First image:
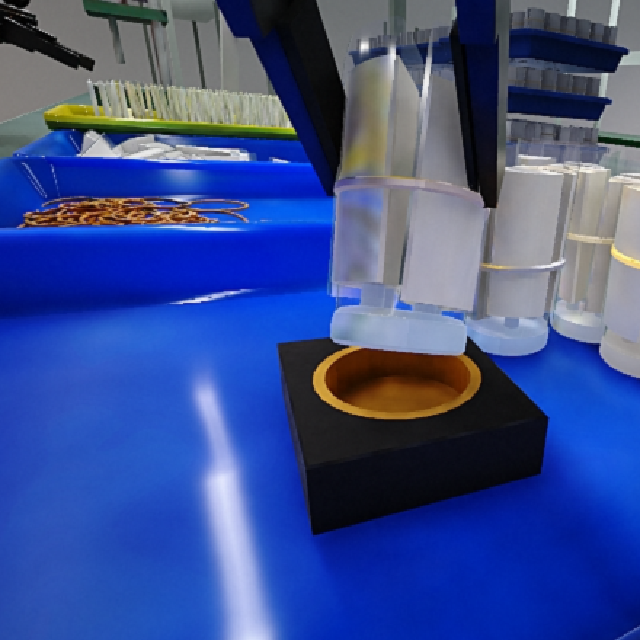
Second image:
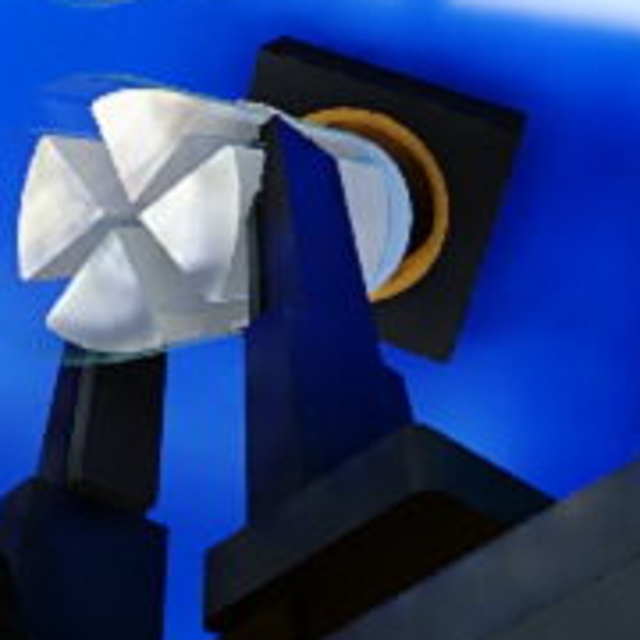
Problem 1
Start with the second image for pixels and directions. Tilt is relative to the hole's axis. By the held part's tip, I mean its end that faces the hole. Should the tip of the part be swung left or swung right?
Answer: It should be swung left.

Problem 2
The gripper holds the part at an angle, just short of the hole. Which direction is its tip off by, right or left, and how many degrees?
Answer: Right, 16 degrees

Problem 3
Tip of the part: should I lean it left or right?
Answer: Left.

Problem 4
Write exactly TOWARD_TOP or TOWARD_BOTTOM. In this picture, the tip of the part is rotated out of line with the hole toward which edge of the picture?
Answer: TOWARD_BOTTOM

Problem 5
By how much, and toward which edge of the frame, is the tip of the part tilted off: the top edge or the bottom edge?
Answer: 18° toward the bottom edge
